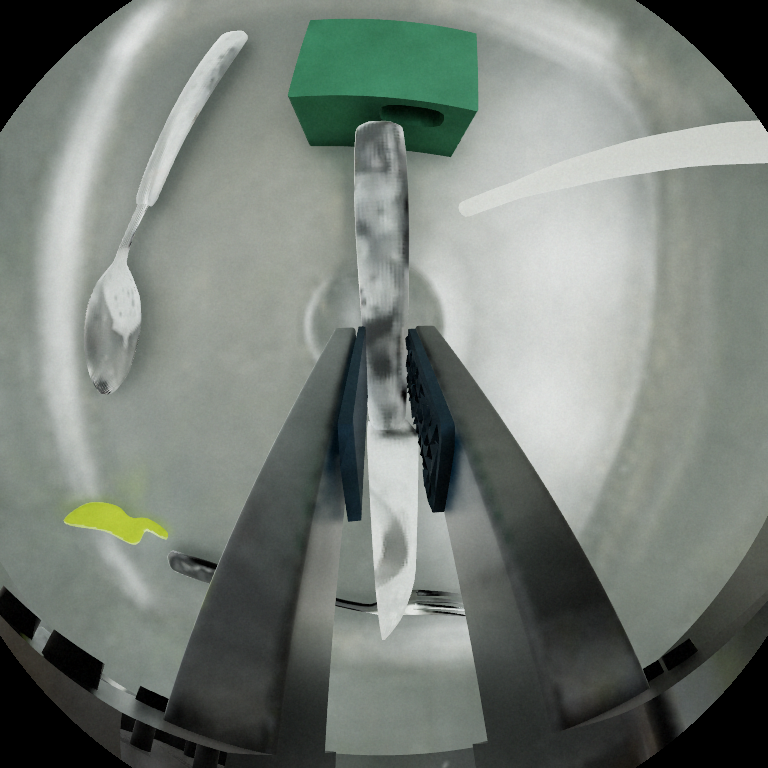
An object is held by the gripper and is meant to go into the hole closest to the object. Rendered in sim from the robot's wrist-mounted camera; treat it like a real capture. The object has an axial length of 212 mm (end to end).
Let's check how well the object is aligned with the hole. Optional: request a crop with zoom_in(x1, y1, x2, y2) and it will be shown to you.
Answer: zoom_in(290, 80, 500, 290)
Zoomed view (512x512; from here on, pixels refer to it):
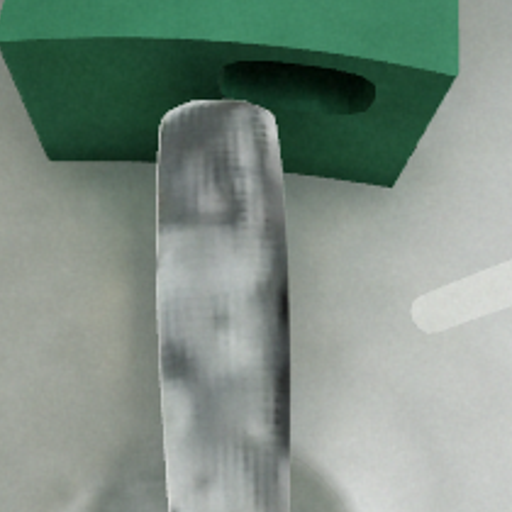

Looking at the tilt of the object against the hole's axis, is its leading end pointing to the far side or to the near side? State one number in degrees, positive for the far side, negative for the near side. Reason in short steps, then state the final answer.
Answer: If it were straight, the object would be seen about 58° from end-on
It's seen about 54° from end-on
Its tail end leans 58 - 54 = 4° to the near side, so its leading end points to the far side
Answer: 4

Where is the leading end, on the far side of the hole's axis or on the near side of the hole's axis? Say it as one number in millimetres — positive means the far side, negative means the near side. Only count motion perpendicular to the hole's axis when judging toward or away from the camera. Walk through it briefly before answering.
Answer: Leading end at (217, 107), hole at (296, 88)
Gap along the axis ≈ 3.1 mm
Pushed straight in, it lands at (220, 90)
Its miss has a component of 9.4 px to the far side
Scale that way ≈ 3.67 px/mm
Offset = 9.4 / 3.67 = 2.6 mm
Answer: 2.6

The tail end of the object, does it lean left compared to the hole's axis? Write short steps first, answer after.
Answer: Leading end at (217, 107)
50 mm back along its center line: (226, 443)
If it were straight, that would be at (182, 447)
The difference has a component of 45.0 px right
At about 8.13 px/mm, that's 45.0 / 8.13 = 5.5 mm
Its tail end leans asin(5.5 / 50) = 6° that way, so its leading end points left
Answer: no
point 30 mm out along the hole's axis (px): (279, 277)
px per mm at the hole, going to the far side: 3.7
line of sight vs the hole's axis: 56 deg
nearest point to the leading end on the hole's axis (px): (295, 105)
